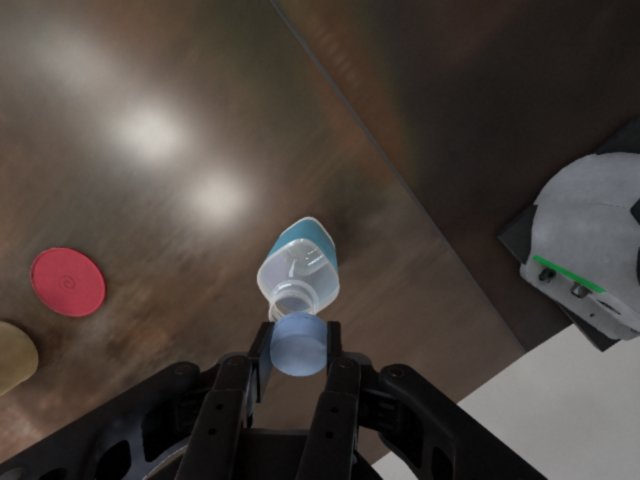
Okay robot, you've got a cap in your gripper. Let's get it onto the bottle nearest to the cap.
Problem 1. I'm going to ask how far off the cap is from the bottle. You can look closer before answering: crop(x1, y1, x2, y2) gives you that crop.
crop(250, 270, 360, 380)
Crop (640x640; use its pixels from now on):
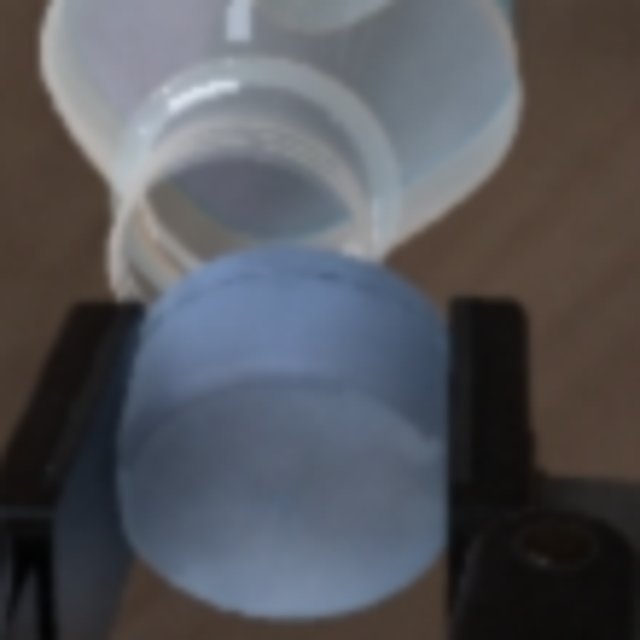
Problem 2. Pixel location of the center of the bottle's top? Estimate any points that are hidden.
(238, 268)
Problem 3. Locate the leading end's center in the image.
(297, 372)
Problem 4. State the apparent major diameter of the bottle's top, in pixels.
263
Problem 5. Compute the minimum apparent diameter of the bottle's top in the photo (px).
233
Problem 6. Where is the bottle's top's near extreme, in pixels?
(259, 149)
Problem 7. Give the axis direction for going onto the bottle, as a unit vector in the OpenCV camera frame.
[0.02, -0.26, 0.97]
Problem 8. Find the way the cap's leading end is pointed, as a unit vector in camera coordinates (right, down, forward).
[0.02, -0.44, 0.90]
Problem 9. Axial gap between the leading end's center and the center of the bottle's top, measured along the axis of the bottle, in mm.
14.3 mm
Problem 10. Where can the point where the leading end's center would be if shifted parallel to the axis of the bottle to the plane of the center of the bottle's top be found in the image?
(308, 293)
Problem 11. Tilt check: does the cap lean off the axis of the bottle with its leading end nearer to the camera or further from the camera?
Nearer
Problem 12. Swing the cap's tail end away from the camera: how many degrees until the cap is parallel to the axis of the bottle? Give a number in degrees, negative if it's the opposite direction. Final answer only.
-11
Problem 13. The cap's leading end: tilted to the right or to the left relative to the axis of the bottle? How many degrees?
2 degrees left
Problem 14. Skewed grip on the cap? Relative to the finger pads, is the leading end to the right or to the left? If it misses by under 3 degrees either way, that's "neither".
neither
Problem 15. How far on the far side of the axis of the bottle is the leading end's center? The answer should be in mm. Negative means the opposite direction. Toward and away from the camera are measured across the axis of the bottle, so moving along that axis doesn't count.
+1.4
